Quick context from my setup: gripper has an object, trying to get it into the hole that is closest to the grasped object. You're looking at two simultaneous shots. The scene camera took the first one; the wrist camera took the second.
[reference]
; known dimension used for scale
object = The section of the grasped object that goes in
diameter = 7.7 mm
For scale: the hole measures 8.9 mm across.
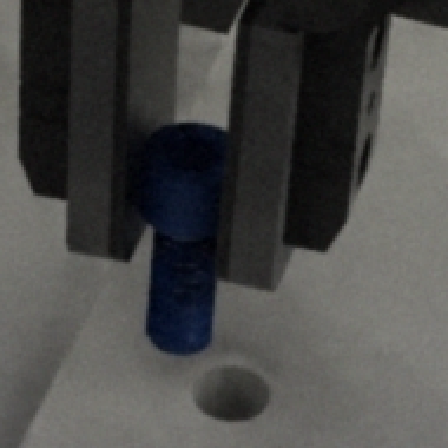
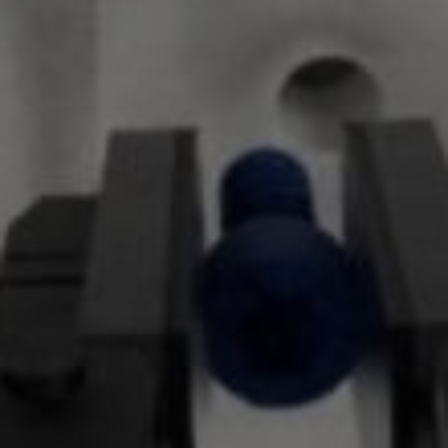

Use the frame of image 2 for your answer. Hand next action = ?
Swing the object's tail end 5 deg away from the viewer, pivoting on its leading end. Shift the object 6.6 mm to the right and 1.9 mm toward the viewer. Then slide it straight in.
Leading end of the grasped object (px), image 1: (178, 334)
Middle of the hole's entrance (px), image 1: (231, 392)
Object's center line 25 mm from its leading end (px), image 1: (193, 163)
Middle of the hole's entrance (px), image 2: (329, 106)
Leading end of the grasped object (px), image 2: (264, 190)
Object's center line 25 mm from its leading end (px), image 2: (281, 326)
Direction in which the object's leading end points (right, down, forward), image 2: [-0.01, -0.30, 0.96]
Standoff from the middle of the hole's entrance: 10.0 mm
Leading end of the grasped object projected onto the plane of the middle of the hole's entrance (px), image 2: (257, 137)
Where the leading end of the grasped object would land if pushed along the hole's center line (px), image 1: (173, 395)
